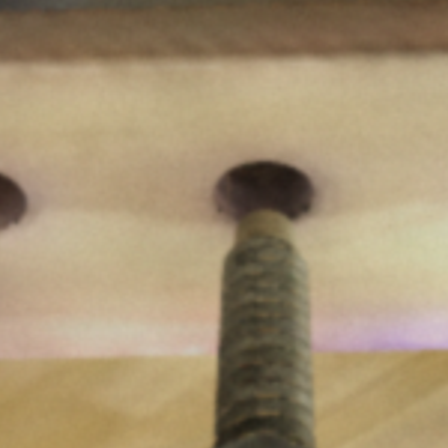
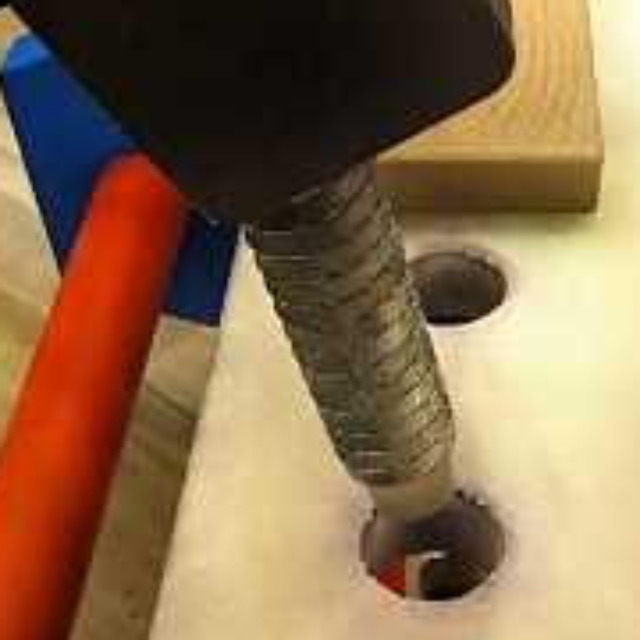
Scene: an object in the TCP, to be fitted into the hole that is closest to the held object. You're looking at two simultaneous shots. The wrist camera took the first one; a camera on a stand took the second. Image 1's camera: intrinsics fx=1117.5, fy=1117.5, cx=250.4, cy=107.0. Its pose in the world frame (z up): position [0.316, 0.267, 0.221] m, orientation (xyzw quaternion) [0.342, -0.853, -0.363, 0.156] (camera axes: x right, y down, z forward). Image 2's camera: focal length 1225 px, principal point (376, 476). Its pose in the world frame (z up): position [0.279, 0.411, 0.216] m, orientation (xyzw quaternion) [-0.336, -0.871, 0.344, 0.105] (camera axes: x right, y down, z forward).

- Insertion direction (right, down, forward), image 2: [0.05, 0.67, 0.74]
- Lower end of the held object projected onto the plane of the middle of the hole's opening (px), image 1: (264, 188)
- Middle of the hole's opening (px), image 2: (431, 541)
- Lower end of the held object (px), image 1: (265, 230)
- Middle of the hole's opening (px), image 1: (263, 195)
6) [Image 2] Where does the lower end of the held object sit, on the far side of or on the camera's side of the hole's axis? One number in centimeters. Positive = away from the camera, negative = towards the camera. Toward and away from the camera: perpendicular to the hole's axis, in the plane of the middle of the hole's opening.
0.03
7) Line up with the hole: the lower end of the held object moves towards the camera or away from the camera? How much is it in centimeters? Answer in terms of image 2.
Towards, 0.03 cm
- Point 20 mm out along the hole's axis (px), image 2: (428, 398)
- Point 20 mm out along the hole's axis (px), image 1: (266, 315)
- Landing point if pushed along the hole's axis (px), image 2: (416, 539)
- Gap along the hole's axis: 0.75 cm
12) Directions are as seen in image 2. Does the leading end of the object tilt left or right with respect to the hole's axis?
Right
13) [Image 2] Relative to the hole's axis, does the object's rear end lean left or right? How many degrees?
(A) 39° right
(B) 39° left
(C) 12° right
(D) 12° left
D
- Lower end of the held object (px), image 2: (415, 490)
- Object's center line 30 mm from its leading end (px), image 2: (328, 250)
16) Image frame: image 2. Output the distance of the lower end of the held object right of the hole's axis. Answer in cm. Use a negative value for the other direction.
-0.15
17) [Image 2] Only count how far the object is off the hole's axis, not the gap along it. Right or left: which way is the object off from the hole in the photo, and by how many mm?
Left, 1.5 mm
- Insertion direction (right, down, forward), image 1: [-0.02, -0.73, 0.69]
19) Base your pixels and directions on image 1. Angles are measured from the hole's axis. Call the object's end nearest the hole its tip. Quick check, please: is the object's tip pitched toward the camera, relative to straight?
No
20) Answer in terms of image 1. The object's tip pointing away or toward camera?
away
